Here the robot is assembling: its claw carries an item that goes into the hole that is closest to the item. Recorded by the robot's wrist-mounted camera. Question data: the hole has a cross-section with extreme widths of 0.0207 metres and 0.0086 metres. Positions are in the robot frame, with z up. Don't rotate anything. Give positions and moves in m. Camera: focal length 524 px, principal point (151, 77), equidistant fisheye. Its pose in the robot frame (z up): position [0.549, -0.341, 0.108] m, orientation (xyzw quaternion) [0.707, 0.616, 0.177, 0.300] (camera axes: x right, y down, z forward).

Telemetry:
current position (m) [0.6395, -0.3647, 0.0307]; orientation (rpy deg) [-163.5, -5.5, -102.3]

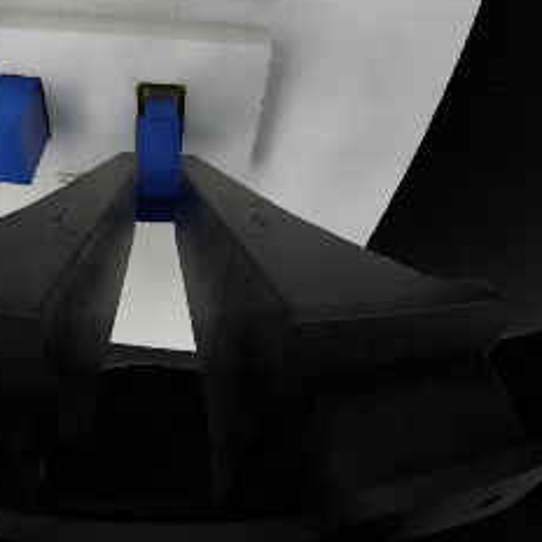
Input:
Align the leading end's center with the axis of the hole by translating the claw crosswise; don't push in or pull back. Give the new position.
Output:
[0.6397, -0.3643, 0.0307]
